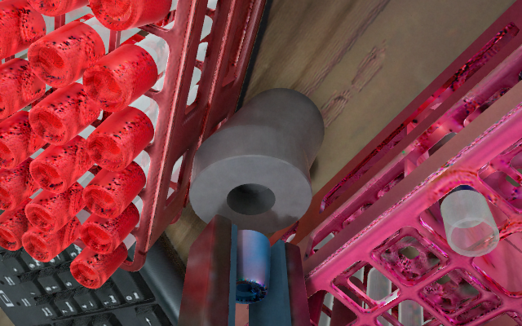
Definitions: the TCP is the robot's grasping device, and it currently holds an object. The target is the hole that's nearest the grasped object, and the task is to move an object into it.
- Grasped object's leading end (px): (246, 244)
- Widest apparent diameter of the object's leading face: 48 px
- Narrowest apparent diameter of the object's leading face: 29 px
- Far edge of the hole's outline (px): (251, 215)
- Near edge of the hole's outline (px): (251, 183)
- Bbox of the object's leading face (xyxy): [222, 229, 270, 258]
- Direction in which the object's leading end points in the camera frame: [0.01, -0.68, 0.74]
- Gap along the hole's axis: 19.5 mm
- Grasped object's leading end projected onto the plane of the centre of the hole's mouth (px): (246, 200)
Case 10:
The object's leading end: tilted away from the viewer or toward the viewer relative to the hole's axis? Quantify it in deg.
3 deg away
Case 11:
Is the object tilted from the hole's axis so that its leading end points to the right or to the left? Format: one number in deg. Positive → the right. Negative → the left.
2
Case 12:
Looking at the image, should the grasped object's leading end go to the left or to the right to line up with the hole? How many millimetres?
1.8 mm right
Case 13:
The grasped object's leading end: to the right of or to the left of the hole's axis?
Left
